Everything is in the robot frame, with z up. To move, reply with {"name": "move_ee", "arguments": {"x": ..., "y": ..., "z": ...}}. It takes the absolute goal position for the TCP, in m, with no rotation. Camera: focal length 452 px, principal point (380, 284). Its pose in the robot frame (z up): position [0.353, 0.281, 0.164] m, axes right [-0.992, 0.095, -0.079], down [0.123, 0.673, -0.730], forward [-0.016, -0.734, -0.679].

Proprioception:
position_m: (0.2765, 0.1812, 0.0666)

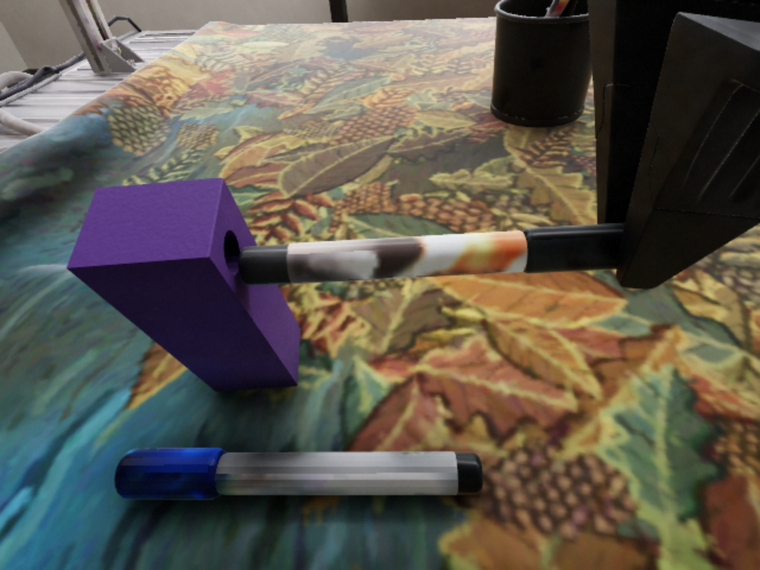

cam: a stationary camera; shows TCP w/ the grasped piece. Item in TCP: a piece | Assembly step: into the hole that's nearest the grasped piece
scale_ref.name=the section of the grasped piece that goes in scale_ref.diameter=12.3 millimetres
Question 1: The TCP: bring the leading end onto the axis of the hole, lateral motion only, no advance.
{"name": "move_ee", "arguments": {"x": 0.2765, "y": 0.1816, "z": 0.0725}}
